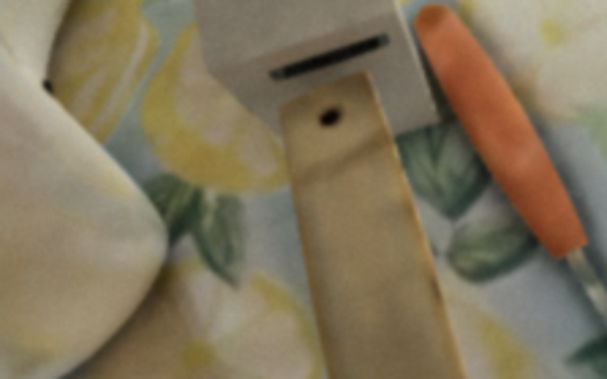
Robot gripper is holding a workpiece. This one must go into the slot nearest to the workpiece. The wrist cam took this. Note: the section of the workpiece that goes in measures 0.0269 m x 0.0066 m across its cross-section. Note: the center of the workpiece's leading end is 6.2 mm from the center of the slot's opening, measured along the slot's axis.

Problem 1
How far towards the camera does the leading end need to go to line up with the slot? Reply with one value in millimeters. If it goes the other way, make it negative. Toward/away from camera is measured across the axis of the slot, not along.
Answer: 6.8
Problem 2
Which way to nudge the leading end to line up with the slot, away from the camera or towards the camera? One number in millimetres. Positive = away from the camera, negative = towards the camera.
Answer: -6.8
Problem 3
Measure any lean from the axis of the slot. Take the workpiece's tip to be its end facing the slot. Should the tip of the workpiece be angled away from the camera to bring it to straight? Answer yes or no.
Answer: no
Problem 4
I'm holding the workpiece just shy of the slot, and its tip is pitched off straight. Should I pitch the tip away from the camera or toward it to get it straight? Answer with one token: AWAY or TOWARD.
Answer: TOWARD
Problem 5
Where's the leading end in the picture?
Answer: (323, 92)
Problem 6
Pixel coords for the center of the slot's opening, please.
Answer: (330, 58)
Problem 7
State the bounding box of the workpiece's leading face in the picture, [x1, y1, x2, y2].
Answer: [279, 69, 367, 114]
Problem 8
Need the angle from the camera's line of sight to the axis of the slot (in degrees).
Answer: 67
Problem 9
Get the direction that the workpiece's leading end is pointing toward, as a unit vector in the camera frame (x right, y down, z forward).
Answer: [-0.18, -0.55, 0.81]
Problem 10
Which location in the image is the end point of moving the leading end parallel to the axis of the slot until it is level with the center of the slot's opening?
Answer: (318, 71)
